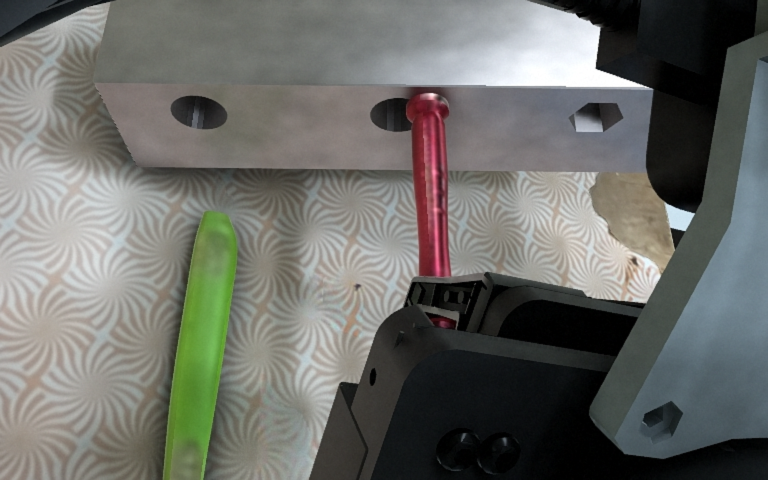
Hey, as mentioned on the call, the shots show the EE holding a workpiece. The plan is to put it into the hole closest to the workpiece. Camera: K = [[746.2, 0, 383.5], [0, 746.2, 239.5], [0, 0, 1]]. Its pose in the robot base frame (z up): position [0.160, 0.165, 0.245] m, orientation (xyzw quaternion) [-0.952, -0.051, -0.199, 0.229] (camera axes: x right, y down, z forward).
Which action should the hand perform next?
Shift the workpiece 9.4 mm left and 6.5 mm to the far side. Then slide it straight in.
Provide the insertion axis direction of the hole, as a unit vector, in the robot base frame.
[0.00, 1.00, 0.00]
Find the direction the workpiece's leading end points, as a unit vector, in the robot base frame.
[0.00, 1.00, -0.03]
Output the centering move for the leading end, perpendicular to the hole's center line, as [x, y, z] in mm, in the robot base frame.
[-5.5, 0.0, -10.0]
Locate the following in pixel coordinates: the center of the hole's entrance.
(398, 115)
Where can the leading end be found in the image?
(427, 104)
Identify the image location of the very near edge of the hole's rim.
(397, 97)
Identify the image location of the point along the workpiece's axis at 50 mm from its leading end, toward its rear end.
(433, 244)
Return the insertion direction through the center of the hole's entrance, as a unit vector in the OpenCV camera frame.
[0.01, -0.89, 0.46]
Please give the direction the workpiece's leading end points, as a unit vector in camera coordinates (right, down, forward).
[-0.01, -0.88, 0.48]
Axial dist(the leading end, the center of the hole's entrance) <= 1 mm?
Yes
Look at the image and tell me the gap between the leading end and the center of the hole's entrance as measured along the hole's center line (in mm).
0.8 mm
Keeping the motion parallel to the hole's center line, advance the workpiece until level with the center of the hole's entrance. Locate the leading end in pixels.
(427, 102)
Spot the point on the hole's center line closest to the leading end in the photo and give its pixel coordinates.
(398, 117)
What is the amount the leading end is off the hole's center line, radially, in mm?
11.4 mm
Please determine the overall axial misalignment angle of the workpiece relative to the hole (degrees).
1.6 degrees
